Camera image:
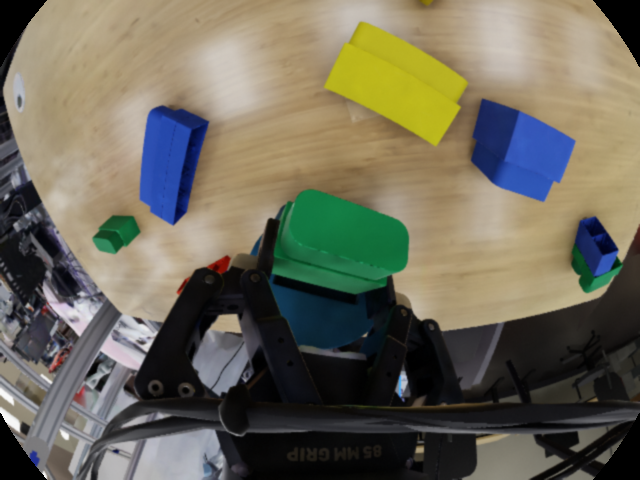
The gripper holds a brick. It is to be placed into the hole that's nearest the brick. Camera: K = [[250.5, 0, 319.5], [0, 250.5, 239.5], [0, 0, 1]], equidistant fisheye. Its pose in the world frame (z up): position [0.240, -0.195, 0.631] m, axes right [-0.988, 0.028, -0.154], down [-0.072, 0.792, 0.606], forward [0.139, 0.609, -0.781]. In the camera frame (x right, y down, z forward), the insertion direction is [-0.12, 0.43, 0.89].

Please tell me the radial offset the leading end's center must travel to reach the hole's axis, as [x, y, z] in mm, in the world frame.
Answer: [-5.4, 0.8, -1.0]
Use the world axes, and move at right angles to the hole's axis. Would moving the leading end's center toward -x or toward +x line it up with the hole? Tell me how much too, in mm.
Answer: -x, 5.4 mm
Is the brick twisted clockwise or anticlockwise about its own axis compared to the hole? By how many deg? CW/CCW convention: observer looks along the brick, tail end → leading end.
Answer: anticlockwise, 4 deg
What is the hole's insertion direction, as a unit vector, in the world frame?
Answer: [0.21, 0.88, -0.42]
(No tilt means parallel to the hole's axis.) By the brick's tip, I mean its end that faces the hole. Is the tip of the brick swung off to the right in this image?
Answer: No.
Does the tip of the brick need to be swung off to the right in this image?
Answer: Yes.
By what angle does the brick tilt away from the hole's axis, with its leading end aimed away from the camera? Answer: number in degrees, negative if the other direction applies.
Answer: +3
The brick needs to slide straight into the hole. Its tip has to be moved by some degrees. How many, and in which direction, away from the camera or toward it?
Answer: 3 degrees, toward the camera.
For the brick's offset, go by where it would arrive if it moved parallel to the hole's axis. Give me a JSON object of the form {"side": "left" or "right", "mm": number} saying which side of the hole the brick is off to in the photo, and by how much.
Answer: {"side": "left", "mm": 5.3}
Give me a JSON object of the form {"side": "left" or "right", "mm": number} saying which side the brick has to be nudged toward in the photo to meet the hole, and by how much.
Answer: {"side": "right", "mm": 5.3}
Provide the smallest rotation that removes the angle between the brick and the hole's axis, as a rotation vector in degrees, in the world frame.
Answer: [5, 4, 12]
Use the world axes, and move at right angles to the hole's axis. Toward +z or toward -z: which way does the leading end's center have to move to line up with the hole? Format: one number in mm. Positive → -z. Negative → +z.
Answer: +1.0
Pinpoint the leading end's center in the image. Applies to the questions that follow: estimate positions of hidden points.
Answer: x=316, y=261
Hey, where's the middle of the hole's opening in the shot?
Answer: x=320, y=274
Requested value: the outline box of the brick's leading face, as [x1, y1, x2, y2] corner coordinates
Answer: [264, 226, 361, 294]
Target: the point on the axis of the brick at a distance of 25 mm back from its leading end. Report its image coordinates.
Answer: x=330, y=250
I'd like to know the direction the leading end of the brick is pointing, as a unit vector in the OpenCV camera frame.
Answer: [-0.32, 0.31, 0.90]
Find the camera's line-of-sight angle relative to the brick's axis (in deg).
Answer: 23 deg
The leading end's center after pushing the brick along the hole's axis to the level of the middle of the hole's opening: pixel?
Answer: x=312, y=273
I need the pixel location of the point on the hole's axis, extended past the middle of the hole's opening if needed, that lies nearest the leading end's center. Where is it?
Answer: x=325, y=261
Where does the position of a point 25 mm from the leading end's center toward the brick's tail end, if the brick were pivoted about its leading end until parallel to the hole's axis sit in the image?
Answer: x=321, y=245
